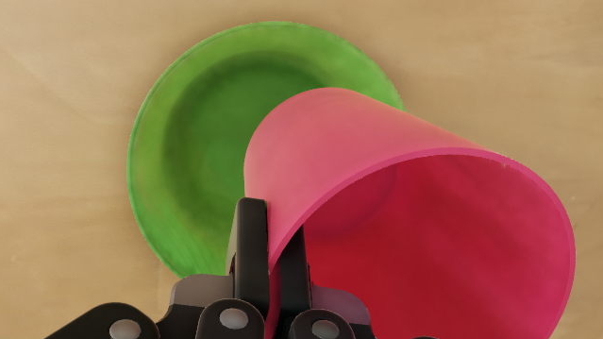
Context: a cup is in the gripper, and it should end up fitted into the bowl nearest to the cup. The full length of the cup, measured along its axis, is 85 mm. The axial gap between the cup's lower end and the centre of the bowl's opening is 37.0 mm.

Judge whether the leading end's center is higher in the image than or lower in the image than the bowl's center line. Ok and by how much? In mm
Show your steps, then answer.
Leading end at [322, 165], bowl at [274, 173]
Gap along the axis ≈ 37.0 mm
Pushed straight in, it lands at [304, 147]
Its miss has a component of 24.9 px up in the image
Scale that way ≈ 2.4 px/mm
Offset = 24.9 / 2.4 = 10.4 mm
So: 10.4 mm higher
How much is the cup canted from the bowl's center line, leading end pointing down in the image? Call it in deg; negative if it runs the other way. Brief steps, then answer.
Leading end at [322, 165]
50 mm back along its center line: [370, 232]
If it were straight, that would be at [360, 202]
The difference has a component of 30.8 px down in the image
At about 3.47 px/mm, that's 30.8 / 3.47 = 8.9 mm
Its tail end leans asin(8.9 / 50) = 10° that way, so its leading end points up in the image
So: -10
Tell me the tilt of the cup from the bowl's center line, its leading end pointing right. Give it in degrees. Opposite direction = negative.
-4
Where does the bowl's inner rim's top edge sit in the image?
[274, 24]
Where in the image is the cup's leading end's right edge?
[398, 161]
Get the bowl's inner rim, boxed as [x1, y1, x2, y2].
[131, 26, 411, 303]
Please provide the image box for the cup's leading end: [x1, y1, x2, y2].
[243, 86, 398, 236]
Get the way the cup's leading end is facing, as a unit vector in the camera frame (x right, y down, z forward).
[-0.18, -0.43, 0.89]
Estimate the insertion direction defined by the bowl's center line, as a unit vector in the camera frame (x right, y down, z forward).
[-0.12, -0.26, 0.96]
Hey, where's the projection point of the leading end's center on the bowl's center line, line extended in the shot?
[287, 195]
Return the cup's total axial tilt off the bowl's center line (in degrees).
11
